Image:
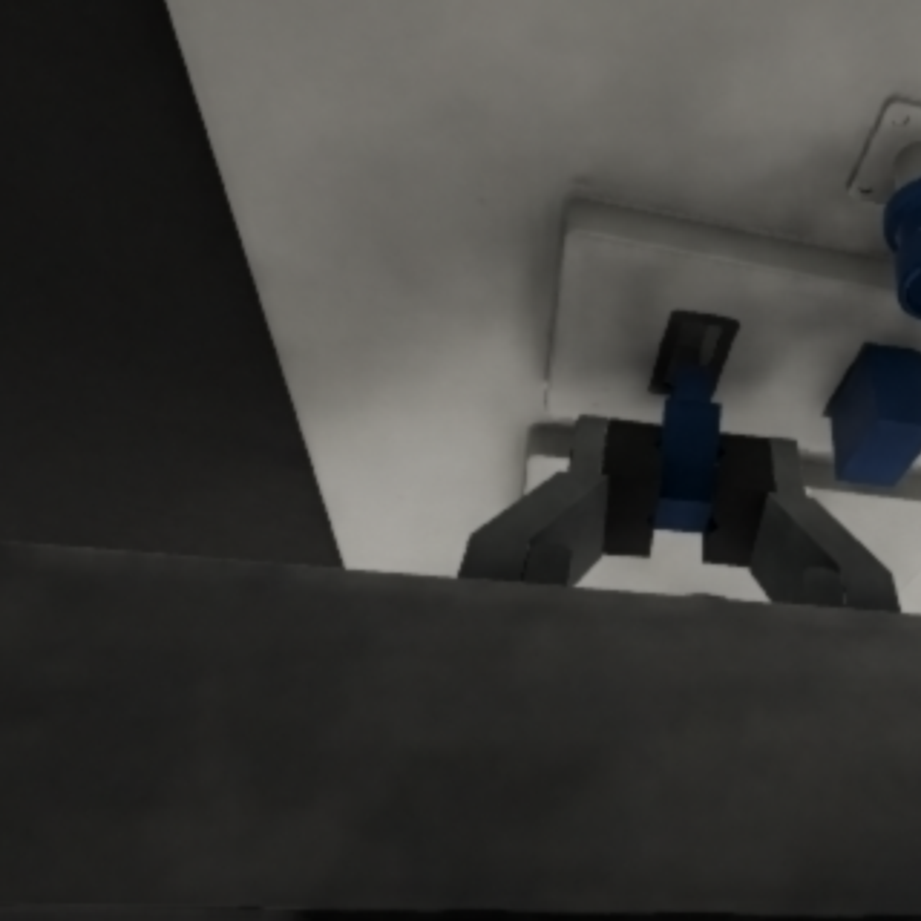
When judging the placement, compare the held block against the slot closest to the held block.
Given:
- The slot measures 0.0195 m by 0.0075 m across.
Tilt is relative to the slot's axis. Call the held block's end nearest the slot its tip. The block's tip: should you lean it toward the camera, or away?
toward

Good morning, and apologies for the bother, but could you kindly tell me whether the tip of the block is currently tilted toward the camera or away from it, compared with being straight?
Away

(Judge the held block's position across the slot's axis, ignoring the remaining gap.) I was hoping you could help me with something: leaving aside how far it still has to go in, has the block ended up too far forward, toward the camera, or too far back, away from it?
back

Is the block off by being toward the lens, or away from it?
Away from the lens, 7.1 mm.

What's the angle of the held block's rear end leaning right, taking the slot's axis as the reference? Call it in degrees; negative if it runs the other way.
-1

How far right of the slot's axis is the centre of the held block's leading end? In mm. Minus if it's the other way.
-0.5

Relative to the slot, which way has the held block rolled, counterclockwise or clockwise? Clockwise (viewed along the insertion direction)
Counterclockwise

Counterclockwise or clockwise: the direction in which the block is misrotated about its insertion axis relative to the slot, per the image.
counterclockwise

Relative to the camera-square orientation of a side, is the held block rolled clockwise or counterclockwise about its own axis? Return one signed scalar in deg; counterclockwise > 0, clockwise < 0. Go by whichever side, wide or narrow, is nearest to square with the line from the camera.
-5
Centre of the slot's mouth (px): (692, 358)
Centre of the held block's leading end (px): (688, 397)
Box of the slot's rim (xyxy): [662, 319, 725, 392]
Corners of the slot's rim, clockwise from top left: (682, 319), (725, 327), (700, 392), (662, 386)
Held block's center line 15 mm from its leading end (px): (685, 461)
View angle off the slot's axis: 51°
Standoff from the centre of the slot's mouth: 3.8 mm
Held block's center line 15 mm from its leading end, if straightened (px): (686, 465)
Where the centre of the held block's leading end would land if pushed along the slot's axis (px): (688, 381)
